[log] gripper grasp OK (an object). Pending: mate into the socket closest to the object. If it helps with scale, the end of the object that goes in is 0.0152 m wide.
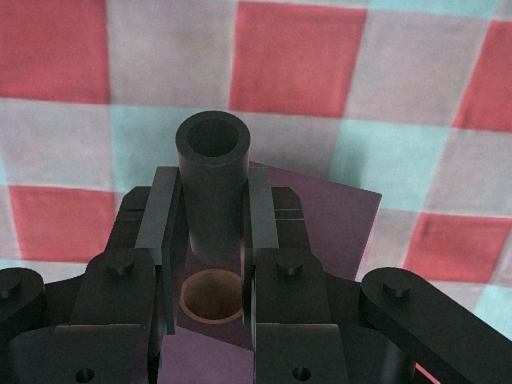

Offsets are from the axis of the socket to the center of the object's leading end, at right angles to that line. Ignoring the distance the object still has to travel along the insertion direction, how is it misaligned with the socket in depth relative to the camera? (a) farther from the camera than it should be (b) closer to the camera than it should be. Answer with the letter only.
a
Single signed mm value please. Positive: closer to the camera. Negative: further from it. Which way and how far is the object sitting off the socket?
-6.1
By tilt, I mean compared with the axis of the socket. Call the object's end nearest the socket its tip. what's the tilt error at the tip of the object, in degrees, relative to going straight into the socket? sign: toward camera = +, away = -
-15°
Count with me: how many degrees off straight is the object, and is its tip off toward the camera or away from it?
15 degrees, away from the camera.
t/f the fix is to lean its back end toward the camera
false
